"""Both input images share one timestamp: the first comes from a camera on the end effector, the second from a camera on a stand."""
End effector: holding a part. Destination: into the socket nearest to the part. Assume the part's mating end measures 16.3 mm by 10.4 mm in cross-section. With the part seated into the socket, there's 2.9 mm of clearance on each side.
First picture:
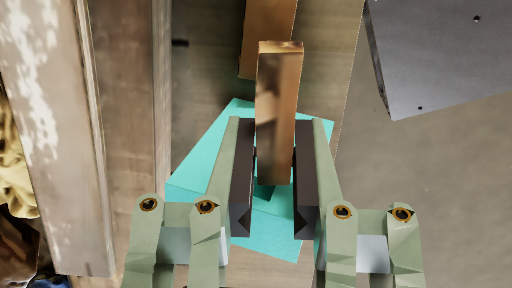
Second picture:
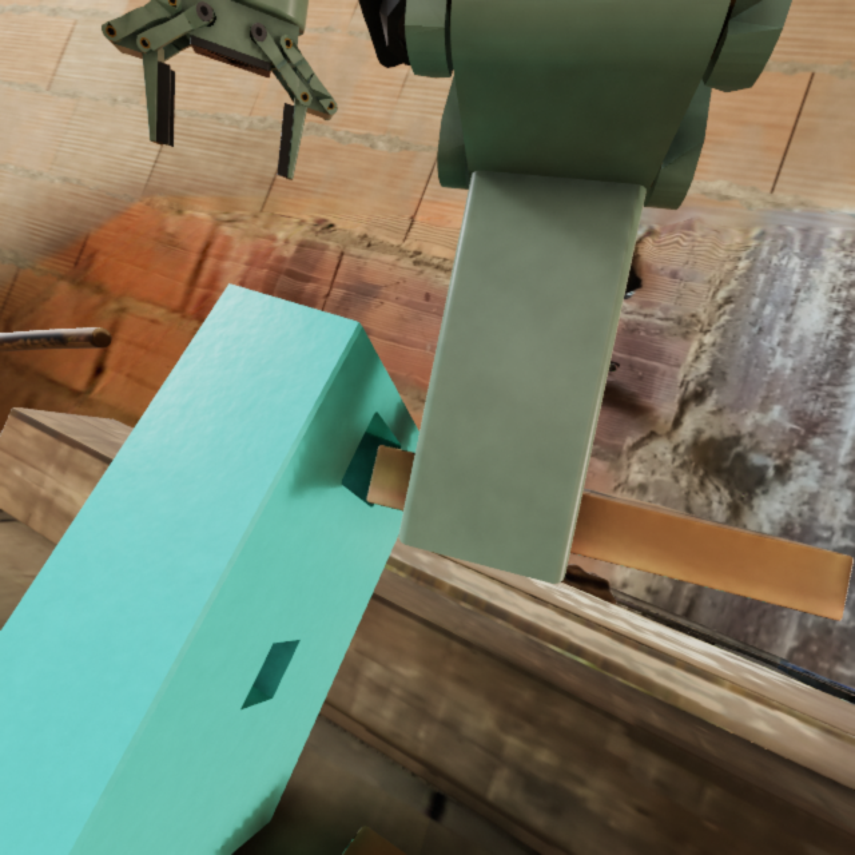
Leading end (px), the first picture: (273, 178)
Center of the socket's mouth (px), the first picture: (252, 185)
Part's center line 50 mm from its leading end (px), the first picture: (276, 94)
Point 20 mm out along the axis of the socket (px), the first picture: (256, 153)
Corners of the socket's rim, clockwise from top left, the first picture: (237, 171), (277, 182), (269, 202), (226, 190)
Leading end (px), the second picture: (380, 472)
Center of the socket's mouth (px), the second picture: (374, 463)
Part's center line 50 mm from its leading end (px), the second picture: (661, 540)
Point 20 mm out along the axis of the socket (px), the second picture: (460, 497)
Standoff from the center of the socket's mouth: 5.8 mm
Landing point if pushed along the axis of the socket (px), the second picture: (354, 462)
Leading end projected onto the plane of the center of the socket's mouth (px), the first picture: (271, 187)
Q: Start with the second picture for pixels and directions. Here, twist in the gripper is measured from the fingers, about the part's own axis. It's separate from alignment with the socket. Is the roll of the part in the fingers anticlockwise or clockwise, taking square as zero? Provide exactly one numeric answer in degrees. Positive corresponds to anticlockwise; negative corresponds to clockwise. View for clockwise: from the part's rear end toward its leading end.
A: 1
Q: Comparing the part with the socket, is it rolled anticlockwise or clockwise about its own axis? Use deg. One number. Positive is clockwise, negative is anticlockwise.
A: -15
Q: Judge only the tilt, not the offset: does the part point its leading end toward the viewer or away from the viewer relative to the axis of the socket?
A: Toward
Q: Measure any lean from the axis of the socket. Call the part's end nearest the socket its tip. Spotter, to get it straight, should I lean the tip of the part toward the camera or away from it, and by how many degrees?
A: Away from the camera, 5°
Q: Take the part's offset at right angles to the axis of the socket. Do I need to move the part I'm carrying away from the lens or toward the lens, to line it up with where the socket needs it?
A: I need to move it away from the lens.
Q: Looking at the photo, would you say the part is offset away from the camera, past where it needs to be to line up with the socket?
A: No
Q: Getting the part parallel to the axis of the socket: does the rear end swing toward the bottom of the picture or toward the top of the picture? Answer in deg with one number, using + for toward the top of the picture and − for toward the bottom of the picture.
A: -8
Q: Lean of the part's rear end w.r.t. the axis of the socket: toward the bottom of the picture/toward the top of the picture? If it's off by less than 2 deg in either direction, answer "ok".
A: Up
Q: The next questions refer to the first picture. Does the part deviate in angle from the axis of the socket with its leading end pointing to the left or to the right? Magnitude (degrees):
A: Right, 5 deg
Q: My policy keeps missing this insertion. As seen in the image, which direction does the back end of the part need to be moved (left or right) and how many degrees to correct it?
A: Right, 5 degrees
